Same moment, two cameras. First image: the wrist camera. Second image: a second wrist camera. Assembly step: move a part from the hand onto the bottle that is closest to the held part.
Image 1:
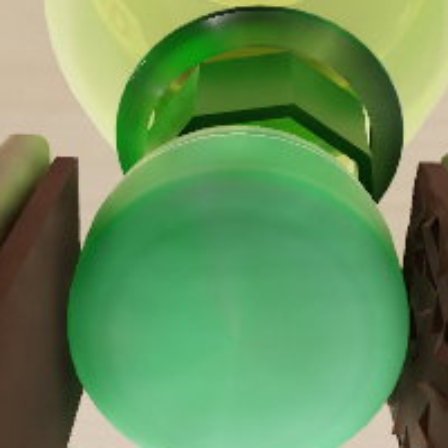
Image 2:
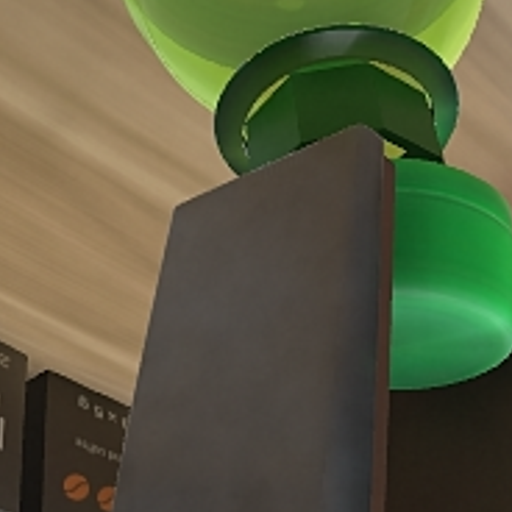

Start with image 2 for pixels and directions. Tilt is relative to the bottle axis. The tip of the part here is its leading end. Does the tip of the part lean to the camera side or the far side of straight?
It leans to the camera side, by 7°.
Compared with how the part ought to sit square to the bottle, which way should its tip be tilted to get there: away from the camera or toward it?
Away from the camera
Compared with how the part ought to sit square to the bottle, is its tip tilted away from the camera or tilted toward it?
Toward it
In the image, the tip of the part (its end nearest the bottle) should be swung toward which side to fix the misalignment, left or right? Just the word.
left
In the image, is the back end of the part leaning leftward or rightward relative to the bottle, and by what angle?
Leftward, 11°
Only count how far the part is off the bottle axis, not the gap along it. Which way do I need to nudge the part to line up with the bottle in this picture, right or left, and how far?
Left, 3.8 mm
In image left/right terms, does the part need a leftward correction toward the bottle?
Yes
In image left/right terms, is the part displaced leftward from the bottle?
No
